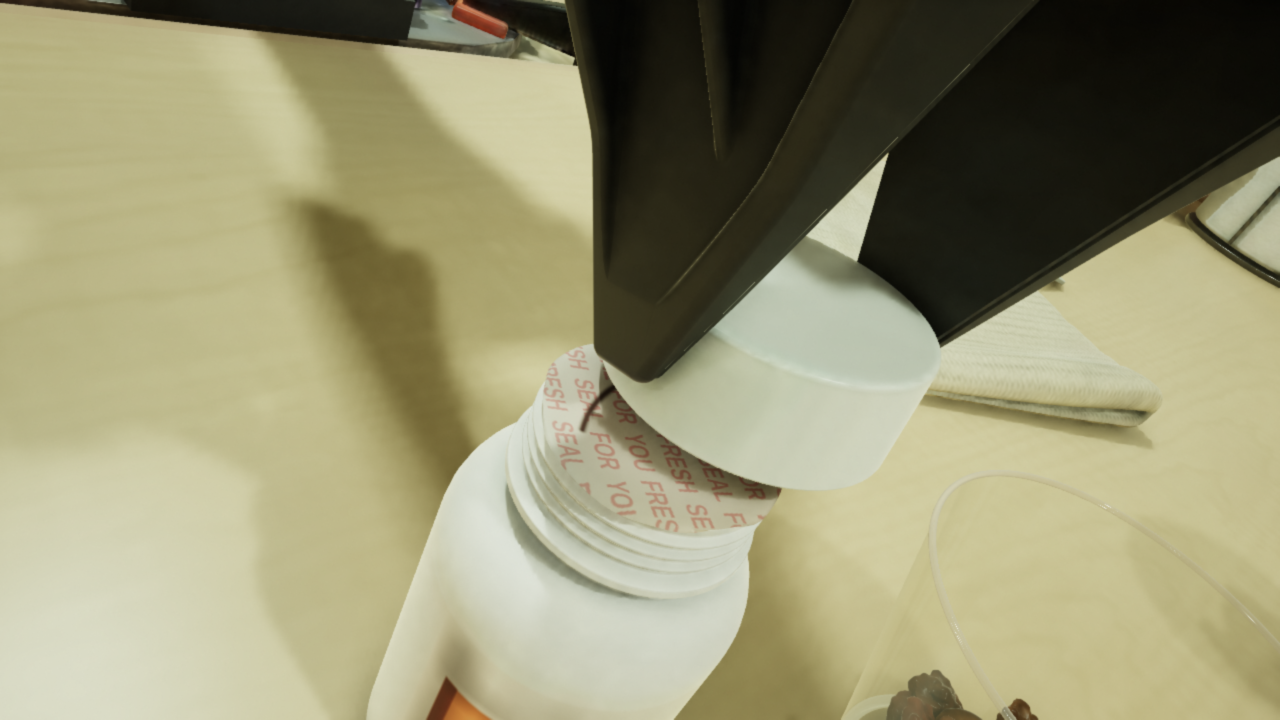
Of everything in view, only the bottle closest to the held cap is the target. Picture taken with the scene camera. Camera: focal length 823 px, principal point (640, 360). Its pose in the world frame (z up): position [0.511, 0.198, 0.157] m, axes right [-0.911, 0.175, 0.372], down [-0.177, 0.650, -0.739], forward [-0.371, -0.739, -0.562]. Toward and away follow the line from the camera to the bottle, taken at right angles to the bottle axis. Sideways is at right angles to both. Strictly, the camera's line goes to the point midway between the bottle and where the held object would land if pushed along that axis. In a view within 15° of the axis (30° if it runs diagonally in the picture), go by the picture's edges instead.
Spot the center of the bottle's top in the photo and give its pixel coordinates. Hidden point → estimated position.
(668, 429)
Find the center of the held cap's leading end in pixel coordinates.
(744, 383)
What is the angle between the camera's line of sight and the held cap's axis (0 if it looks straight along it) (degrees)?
60
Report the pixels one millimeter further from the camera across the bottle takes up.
4.4
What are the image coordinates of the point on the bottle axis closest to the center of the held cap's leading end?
(684, 400)
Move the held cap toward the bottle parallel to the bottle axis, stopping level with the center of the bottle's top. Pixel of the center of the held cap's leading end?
(728, 410)
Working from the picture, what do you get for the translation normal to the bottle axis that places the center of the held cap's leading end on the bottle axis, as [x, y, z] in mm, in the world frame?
[11.5, 6.3, 0.0]
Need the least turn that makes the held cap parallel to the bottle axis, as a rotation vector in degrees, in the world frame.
[-5, -3, 0]
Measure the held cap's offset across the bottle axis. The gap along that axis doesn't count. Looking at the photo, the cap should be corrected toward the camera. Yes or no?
Yes
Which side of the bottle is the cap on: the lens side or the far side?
the far side
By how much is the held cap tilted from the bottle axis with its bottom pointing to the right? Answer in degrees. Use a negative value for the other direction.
5
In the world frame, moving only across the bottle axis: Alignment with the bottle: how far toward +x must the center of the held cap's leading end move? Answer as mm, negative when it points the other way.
11.5
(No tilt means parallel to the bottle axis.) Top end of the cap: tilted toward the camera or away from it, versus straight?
Away
